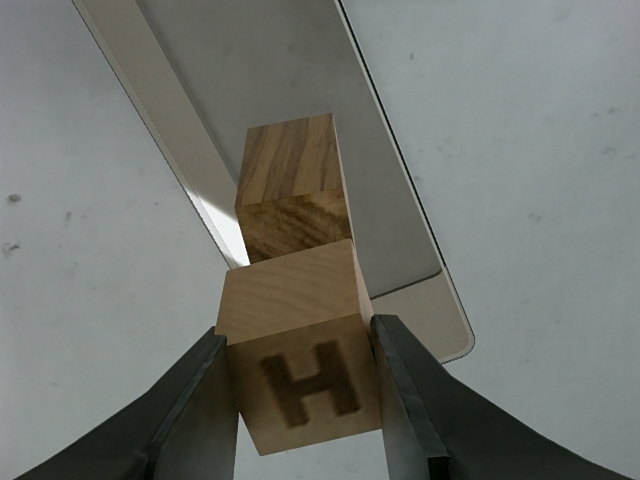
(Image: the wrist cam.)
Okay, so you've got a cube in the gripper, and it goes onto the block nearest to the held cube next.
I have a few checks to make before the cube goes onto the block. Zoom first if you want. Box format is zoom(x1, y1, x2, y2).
zoom(100, 120, 450, 470)
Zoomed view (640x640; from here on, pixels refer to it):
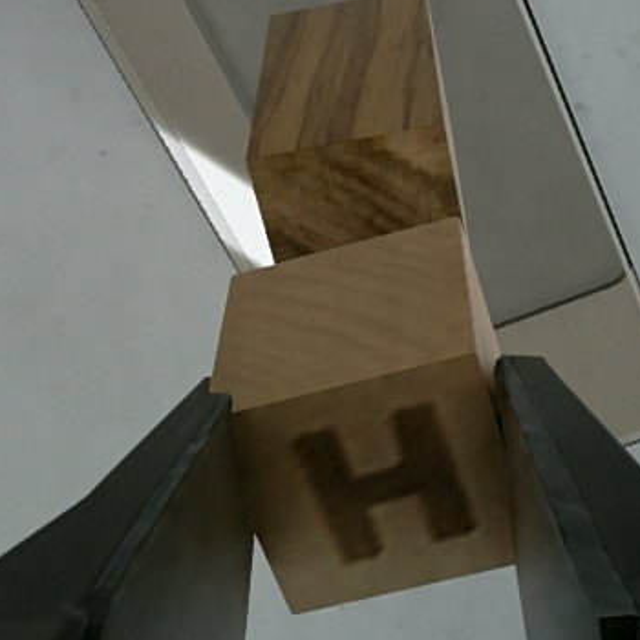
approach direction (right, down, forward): [-0.03, -0.50, 0.87]
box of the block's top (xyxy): [242, 121, 477, 325]
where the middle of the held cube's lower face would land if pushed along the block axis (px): (374, 230)
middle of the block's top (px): (364, 228)
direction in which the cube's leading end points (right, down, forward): [-0.02, -0.47, 0.88]
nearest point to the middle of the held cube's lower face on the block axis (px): (365, 337)
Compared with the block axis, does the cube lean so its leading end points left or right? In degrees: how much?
1° right
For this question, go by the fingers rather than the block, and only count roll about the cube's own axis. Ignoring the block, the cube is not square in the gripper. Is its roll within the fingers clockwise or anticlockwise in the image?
Anticlockwise
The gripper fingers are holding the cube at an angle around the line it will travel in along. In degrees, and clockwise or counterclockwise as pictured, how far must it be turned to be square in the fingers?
13 degrees, clockwise
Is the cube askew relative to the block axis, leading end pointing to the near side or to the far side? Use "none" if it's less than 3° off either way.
none
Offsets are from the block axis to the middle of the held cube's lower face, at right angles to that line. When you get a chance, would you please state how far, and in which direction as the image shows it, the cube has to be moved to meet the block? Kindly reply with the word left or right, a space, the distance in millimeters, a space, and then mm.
left 1.5 mm
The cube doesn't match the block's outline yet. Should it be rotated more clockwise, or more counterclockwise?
It should be rotated more clockwise.
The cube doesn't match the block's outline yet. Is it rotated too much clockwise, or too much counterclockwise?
It's rotated too much counterclockwise.
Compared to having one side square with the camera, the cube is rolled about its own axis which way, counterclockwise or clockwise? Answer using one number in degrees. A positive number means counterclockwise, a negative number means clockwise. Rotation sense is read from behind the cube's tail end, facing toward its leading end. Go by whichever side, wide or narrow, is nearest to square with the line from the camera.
+16
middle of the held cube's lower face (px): (377, 339)
